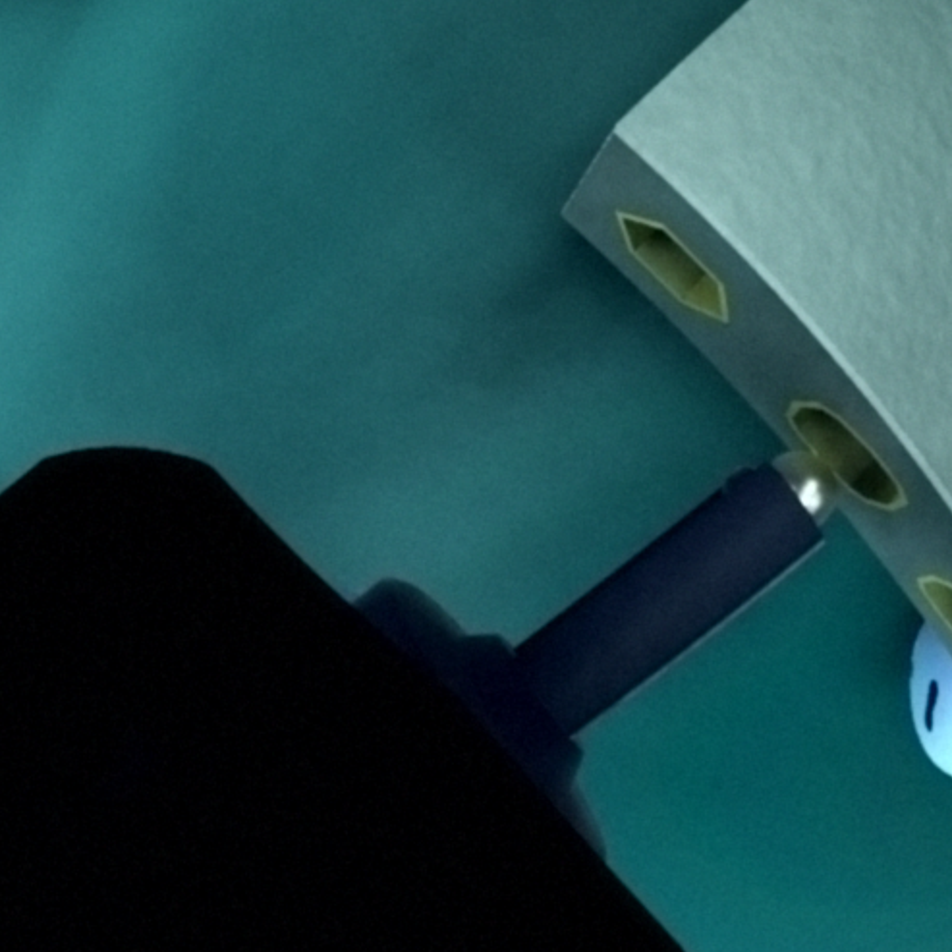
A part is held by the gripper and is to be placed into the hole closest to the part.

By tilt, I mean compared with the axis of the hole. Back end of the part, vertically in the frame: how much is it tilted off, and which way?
8°, up

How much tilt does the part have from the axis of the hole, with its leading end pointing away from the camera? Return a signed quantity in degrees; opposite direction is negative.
3

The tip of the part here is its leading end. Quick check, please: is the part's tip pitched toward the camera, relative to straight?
No

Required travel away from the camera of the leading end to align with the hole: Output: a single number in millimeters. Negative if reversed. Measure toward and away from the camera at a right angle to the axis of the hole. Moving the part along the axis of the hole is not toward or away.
0.2

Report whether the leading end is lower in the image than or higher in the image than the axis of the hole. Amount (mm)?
higher, 0.5 mm
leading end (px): (827,467)
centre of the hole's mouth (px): (844,456)
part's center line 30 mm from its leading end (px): (583,661)
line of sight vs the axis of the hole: 73°
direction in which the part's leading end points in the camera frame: [0.77, -0.61, -0.20]
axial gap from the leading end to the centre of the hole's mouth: 2.1 mm
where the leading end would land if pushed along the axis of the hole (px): (841,452)
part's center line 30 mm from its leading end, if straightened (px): (611,692)
